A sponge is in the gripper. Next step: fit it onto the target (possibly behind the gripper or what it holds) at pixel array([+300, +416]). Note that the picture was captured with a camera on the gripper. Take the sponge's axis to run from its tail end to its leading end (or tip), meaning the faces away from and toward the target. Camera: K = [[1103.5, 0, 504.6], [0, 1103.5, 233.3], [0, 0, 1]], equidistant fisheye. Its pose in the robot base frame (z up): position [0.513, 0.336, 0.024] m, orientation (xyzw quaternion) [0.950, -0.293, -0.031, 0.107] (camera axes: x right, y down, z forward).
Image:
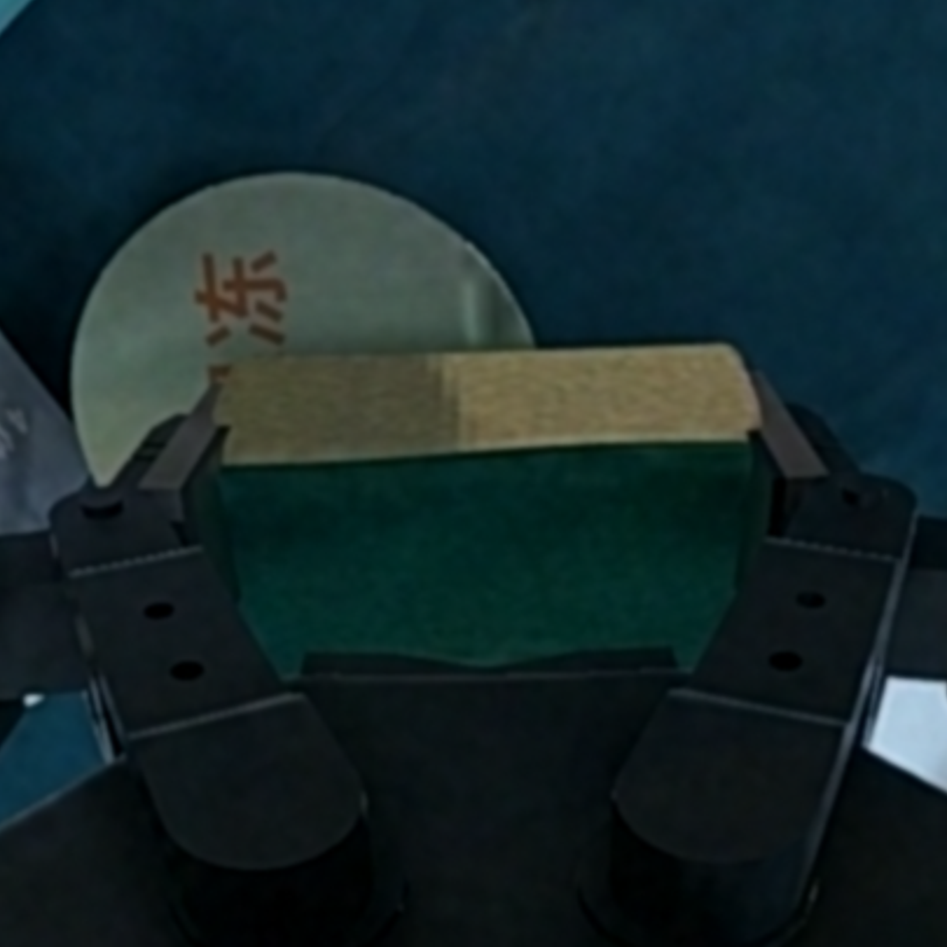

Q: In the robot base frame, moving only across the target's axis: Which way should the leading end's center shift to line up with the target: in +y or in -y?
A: +y
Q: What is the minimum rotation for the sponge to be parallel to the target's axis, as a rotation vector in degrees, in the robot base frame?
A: [-11, 5, 0]
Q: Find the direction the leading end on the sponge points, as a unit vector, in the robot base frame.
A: [0.09, 0.19, -0.98]
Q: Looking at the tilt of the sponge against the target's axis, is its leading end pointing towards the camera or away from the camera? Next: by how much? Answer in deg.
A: towards, 11.6 degrees
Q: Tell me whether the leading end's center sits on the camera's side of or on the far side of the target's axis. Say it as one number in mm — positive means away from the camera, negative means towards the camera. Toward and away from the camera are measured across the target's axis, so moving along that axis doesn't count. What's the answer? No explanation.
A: 26.6
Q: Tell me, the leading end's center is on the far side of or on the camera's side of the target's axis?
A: far side
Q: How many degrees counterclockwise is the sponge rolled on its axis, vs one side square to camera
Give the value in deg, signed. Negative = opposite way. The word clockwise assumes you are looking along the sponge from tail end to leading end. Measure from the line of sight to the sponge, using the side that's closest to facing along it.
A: 0.3
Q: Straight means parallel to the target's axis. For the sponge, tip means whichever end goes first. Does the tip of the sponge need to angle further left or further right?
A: Further right
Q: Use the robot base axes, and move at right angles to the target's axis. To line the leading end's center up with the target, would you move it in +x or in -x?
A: -x
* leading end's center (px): (501, 629)
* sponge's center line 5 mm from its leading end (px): (502, 651)
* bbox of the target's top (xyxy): [71, 175, 545, 622]
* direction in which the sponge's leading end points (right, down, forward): [-0.03, -0.42, 0.91]
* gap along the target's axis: 12.6 mm
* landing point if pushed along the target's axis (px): (501, 591)
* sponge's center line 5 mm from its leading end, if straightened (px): (501, 646)
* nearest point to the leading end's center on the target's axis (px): (286, 446)
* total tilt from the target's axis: 12.2 degrees
